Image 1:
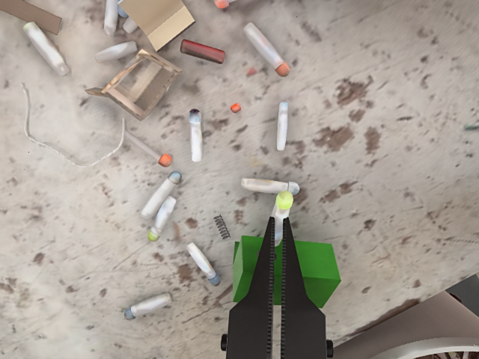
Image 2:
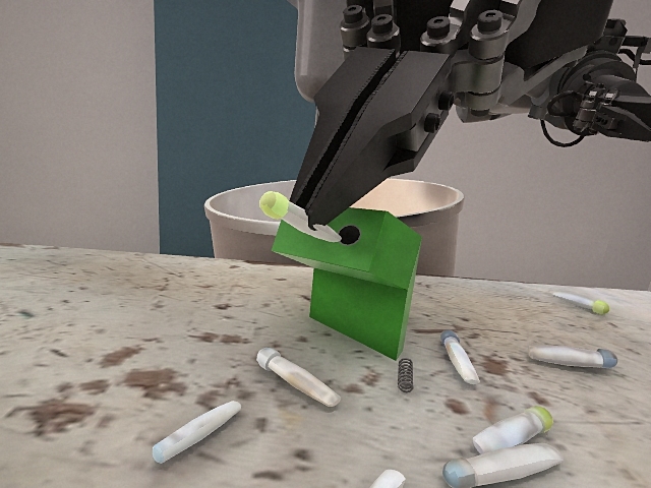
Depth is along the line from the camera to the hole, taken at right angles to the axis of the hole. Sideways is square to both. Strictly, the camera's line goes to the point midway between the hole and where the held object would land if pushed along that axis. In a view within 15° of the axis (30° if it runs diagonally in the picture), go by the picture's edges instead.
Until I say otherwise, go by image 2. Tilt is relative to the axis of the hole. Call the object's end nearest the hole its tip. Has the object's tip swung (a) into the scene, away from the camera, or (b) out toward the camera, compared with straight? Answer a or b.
a
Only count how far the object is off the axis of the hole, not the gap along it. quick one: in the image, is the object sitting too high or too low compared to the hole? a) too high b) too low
b
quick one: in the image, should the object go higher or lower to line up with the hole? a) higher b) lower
a
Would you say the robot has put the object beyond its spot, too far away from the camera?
Yes
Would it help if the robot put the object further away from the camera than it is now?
No
